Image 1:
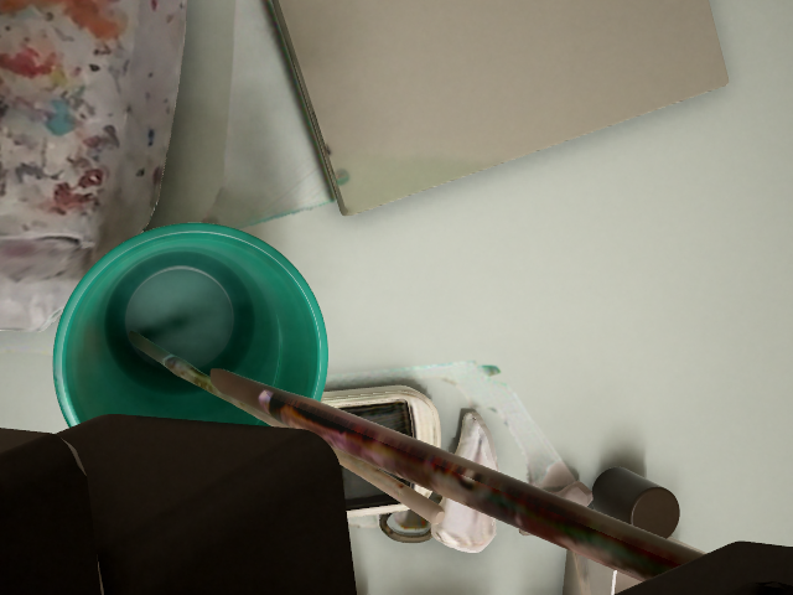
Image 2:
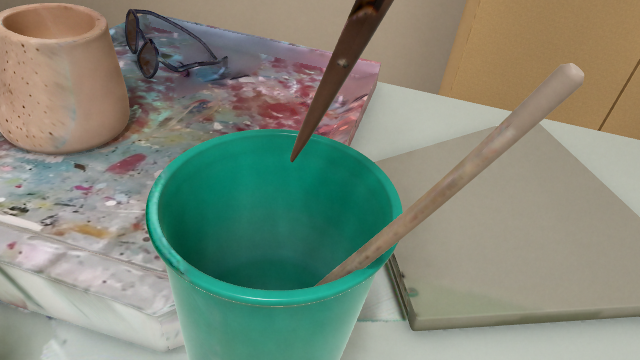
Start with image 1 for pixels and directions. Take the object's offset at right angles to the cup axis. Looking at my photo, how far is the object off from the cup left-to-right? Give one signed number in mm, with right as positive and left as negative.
+4.1 mm
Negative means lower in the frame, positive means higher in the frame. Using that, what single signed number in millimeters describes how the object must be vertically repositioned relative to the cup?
+2.3 mm
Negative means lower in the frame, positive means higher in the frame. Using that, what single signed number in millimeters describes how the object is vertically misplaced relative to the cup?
-2.3 mm
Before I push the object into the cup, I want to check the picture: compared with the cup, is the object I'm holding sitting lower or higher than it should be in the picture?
lower
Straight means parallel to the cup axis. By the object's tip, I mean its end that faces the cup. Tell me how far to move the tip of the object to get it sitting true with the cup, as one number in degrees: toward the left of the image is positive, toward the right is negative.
-18°
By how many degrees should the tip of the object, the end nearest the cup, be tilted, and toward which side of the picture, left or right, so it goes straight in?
18° to the right
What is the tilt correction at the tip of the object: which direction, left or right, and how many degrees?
Right, 18°
